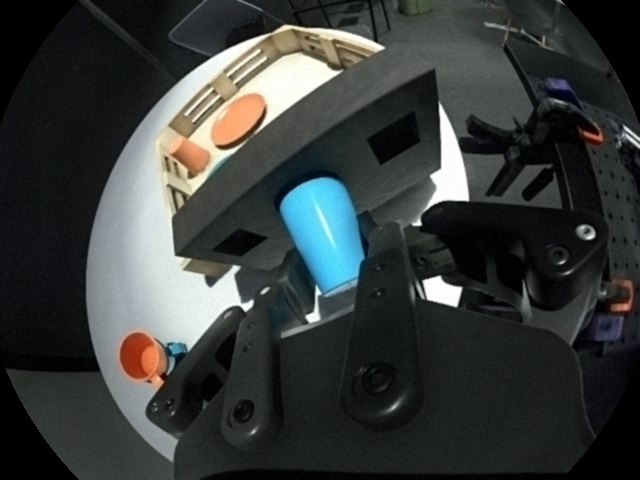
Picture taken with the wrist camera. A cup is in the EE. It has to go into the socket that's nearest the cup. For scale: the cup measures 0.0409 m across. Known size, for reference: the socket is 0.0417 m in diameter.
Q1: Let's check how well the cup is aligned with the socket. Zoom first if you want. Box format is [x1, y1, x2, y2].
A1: [220, 60, 440, 280]
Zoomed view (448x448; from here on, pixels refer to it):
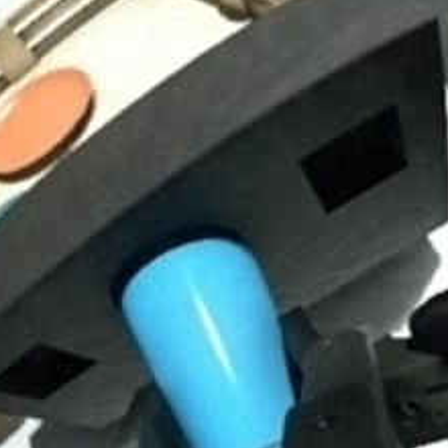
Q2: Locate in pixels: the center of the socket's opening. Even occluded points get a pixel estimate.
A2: (180, 275)
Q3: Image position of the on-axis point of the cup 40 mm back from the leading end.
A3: (244, 410)
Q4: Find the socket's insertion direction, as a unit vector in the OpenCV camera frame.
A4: [-0.37, -0.85, 0.37]
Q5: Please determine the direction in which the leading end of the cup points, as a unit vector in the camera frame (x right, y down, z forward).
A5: [-0.36, -0.86, 0.35]
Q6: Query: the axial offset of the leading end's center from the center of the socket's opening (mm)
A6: 2.9 mm
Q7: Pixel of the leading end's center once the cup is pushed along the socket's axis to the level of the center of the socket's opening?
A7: (186, 277)
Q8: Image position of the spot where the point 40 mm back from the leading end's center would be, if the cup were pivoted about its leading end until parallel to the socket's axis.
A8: (245, 409)
